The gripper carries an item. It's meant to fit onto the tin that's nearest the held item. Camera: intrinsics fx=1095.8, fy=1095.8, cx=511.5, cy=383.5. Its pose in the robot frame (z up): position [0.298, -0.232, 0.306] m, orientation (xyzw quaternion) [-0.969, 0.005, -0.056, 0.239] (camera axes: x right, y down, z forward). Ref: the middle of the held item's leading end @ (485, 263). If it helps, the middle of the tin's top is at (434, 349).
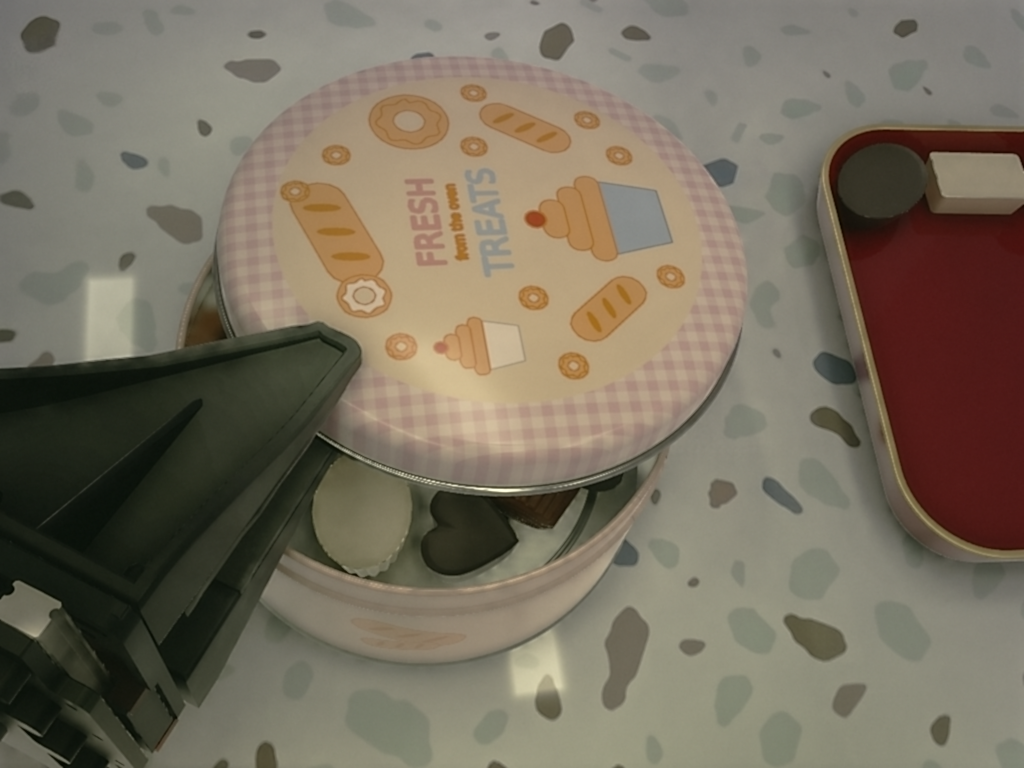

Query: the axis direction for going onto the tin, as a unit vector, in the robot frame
[0.00, 0.00, -1.00]
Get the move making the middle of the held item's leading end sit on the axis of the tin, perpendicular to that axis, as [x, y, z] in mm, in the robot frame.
[-12.7, -19.0, 0.0]
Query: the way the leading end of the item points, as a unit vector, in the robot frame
[-0.04, -0.11, -0.99]
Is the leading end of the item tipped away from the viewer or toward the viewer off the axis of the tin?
Toward
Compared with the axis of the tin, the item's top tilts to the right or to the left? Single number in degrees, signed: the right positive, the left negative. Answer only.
1
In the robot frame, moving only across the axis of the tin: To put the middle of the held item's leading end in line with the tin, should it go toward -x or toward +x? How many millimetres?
13 mm -x
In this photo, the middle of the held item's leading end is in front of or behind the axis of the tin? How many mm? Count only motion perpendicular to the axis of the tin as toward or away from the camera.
20 mm behind
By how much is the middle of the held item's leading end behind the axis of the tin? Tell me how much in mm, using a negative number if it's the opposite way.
20
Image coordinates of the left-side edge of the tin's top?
(179, 317)
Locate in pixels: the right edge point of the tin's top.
(684, 380)
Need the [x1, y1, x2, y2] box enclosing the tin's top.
[173, 150, 682, 594]
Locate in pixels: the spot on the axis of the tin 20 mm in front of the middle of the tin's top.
(438, 309)
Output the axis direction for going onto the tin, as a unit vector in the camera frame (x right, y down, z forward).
[-0.11, 0.46, 0.88]
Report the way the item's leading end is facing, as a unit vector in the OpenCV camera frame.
[-0.14, 0.56, 0.82]
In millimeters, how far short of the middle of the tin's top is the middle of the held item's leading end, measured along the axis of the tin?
12 mm
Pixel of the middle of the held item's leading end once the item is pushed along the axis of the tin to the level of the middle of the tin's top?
(481, 289)
